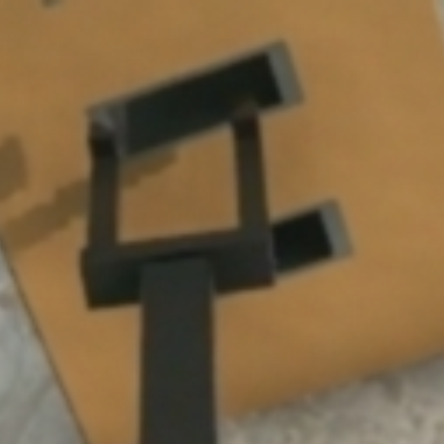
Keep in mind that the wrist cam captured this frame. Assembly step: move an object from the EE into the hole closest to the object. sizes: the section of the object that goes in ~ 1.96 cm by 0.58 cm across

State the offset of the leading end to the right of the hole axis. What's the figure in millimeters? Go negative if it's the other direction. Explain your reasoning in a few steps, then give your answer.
Leading end at [175, 133], hole at [194, 105]
Gap along the axis ≈ 9.5 mm
Pushed straight in, it lands at [175, 105]
Its miss has a component of 18.8 px to the left
Scale that way ≈ 8.35 px/mm
Offset = 18.8 / 8.35 = 2.3 mm
=> -2.3
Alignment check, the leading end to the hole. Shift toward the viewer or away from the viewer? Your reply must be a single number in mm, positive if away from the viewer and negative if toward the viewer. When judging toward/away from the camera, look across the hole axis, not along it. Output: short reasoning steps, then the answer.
Leading end at [175, 133], hole at [194, 105]
Gap along the axis ≈ 9.5 mm
Pushed straight in, it lands at [175, 105]
Its miss has a component of 0.5 px toward the viewer
Scale that way ≈ 8.16 px/mm
Offset = 0.5 / 8.16 = 0.1 mm
=> 0.1
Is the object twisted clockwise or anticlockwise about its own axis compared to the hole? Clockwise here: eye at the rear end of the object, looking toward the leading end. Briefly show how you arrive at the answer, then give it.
Across its leading end, its midline runs from [92, 144] to [259, 122]
Matched to the hole, that would run from [96, 159] to [256, 106]
So it's rolled about 12° clockwise
=> Clockwise
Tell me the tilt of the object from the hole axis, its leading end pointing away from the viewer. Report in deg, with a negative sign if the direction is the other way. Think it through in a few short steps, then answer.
If it were straight, the object would be seen about 20° from end-on
It's seen about 25° from end-on
Its rear end leans 25 - 20 = 5° away from the viewer, so its leading end points toward the viewer
=> -5
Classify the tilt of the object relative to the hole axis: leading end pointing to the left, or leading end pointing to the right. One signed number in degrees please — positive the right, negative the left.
0
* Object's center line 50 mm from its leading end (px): [178, 357]
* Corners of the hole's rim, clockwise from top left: [105, 107], [266, 51], [283, 102], [124, 157]
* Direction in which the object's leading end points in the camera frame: [-0.01, -0.63, 0.78]
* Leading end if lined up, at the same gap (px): [195, 133]
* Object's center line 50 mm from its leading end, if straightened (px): [176, 320]
